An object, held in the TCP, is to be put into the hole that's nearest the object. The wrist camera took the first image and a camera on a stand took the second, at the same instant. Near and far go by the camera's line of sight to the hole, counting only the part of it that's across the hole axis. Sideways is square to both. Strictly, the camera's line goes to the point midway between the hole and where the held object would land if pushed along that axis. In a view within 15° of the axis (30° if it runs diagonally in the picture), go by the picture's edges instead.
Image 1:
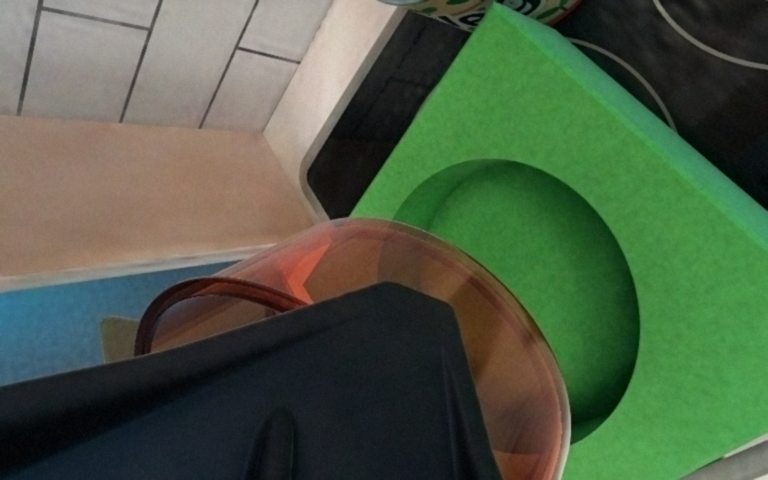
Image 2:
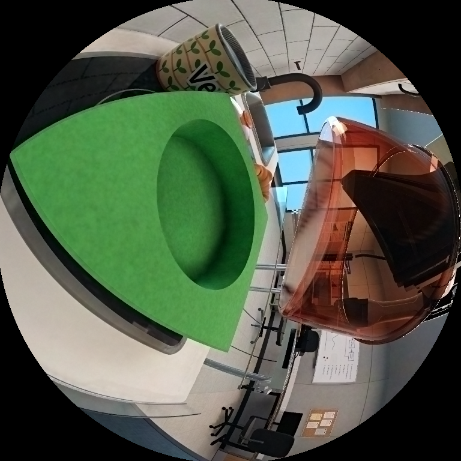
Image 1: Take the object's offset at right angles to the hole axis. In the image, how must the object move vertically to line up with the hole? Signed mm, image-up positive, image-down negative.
+7.8 mm

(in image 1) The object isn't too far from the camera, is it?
Yes, it is.

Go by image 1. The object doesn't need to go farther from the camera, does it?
No, it doesn't.

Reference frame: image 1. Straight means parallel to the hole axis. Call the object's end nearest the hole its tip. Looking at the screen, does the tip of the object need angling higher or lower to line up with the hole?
Lower
